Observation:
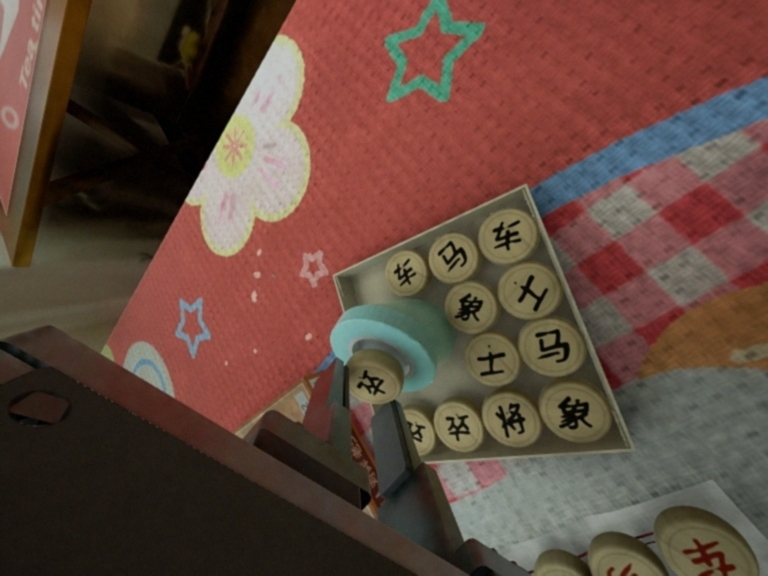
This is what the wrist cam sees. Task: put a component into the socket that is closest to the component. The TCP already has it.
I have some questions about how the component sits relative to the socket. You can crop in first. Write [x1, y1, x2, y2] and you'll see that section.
[310, 280, 430, 400]
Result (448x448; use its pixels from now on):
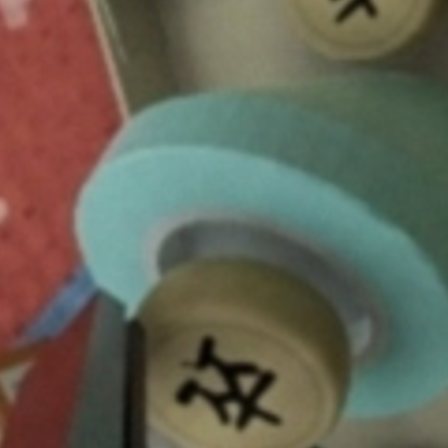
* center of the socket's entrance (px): (261,297)
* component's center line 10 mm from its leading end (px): (231,386)
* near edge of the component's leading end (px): (275,255)
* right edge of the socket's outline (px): (366,345)
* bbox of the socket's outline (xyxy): [157, 220, 370, 366]
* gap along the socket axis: 5.2 mm
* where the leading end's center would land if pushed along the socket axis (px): (261,295)
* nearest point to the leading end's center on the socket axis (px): (247,329)
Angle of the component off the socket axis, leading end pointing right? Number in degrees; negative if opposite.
-6
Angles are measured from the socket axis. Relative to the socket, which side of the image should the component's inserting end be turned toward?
Right
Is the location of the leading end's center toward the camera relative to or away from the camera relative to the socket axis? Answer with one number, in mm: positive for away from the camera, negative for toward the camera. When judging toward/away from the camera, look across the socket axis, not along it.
-0.3
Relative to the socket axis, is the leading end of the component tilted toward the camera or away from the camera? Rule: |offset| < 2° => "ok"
away
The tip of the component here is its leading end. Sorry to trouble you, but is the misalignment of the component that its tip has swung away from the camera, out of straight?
Yes
